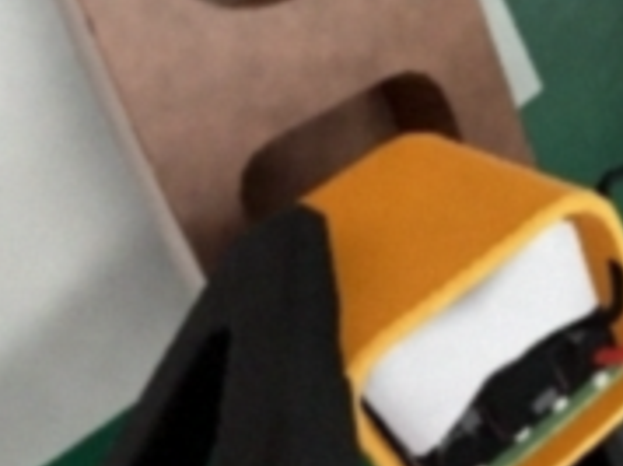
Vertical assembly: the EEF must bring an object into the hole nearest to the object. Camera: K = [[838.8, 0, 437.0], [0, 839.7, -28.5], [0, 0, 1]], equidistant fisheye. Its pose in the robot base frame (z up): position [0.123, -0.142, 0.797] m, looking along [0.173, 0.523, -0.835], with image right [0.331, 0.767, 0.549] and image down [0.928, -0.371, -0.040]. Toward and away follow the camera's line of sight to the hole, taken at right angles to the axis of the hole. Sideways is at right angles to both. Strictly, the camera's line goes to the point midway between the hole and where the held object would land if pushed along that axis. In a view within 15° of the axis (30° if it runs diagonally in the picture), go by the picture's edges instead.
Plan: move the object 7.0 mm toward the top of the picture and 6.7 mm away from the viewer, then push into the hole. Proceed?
No. Tilt the object's back end 7 degrees toward the top of the picture, pivoting on its leading end. Roll it 7 degrees clockwise, as seen from its back end. Then make that move, and slide it straight in.

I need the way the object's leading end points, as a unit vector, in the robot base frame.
[-0.07, 0.10, -0.99]

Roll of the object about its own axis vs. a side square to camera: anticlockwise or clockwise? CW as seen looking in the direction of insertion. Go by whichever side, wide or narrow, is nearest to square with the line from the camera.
clockwise

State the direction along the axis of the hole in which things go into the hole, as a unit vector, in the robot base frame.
[0.00, 0.00, -1.00]

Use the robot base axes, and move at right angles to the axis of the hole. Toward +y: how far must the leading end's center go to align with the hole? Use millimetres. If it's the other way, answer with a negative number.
9.7

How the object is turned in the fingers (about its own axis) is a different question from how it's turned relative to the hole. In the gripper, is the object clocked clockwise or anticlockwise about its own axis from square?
clockwise

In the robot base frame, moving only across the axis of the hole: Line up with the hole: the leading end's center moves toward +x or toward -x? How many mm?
+x, 1.0 mm

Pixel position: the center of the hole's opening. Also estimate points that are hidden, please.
[374, 208]

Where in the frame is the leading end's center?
[375, 263]

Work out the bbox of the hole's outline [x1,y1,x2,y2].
[240, 72, 487, 343]

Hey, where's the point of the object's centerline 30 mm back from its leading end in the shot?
[503, 364]

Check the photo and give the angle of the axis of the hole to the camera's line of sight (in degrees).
32 degrees

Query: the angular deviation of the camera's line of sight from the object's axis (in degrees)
34 degrees

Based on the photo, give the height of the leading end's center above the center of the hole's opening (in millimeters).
17.0 mm

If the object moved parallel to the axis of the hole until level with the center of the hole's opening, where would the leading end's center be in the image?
[319, 234]
